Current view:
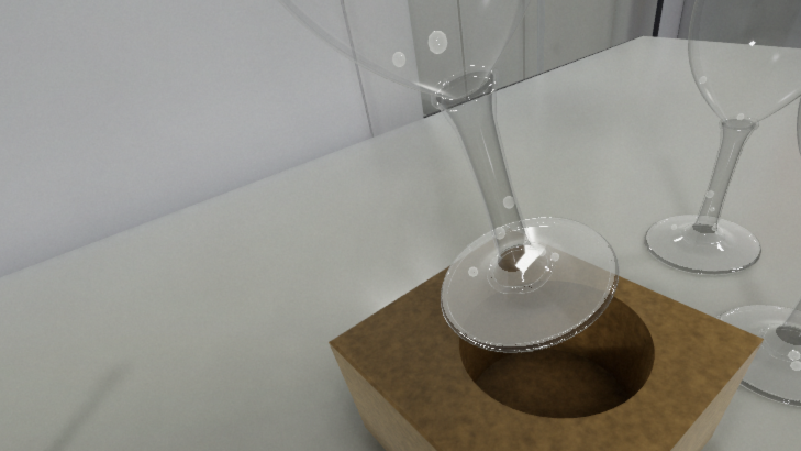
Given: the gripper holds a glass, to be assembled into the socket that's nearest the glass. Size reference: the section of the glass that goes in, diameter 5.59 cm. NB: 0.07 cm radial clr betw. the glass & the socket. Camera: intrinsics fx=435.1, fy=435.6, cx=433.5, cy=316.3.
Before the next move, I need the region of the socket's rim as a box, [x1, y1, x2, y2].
[459, 280, 654, 418]
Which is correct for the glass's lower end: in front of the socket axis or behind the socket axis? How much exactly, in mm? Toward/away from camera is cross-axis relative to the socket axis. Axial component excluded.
14.6 mm behind
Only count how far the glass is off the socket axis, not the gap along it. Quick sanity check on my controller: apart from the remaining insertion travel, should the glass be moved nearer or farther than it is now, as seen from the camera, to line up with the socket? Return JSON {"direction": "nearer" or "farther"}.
{"direction": "nearer"}
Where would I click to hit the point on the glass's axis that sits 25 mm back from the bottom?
(505, 222)
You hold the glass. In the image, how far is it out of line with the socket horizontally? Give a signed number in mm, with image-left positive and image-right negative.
+8.9 mm
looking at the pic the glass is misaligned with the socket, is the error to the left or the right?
to the left
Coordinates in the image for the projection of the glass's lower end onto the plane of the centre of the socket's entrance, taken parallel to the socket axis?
(524, 306)
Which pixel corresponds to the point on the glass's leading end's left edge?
(443, 291)
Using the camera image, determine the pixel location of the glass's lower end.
(524, 281)
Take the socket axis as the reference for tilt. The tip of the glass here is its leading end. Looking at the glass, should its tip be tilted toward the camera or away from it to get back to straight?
toward
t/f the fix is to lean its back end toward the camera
false
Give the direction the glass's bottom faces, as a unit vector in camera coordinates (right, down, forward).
[0.36, 0.60, 0.71]
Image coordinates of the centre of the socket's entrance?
(551, 338)
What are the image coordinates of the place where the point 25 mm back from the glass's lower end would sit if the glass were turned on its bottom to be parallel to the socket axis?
(524, 211)
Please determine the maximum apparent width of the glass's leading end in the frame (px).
181
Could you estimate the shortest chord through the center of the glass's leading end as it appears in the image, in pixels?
129
